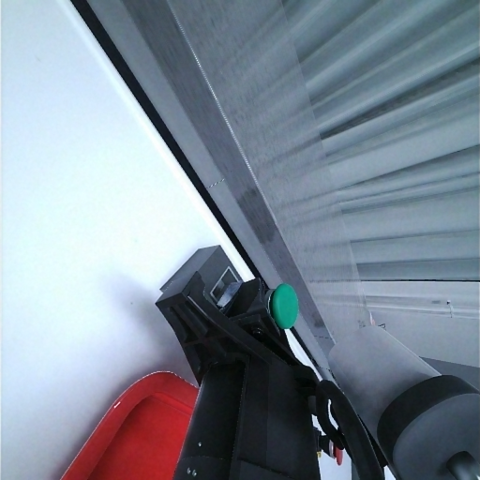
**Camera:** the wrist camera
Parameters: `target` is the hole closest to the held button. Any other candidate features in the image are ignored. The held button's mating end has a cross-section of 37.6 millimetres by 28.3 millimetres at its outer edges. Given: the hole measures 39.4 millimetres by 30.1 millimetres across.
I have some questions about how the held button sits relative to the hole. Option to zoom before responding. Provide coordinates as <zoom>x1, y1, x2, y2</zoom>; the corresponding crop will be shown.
<zoom>170, 230, 320, 380</zoom>
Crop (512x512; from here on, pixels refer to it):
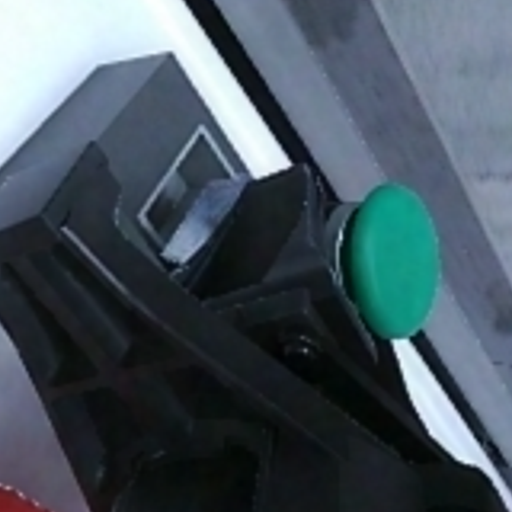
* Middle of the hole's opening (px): (195, 200)
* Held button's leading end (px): (209, 243)
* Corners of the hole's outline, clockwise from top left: (201, 130), (239, 187), (189, 275), (143, 215)
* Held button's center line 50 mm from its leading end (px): (329, 252)
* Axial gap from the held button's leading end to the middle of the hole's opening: 0.9 cm
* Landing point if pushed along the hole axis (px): (189, 241)
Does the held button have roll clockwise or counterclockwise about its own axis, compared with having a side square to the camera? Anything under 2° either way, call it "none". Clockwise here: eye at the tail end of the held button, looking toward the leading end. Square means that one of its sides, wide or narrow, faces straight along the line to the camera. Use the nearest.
Clockwise
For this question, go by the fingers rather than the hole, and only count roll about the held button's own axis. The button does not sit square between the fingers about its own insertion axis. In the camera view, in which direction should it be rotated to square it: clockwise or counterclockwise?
Clockwise
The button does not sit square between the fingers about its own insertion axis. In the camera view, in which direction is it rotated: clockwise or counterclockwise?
Counterclockwise
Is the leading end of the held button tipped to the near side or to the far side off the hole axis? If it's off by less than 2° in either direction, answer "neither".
Far side
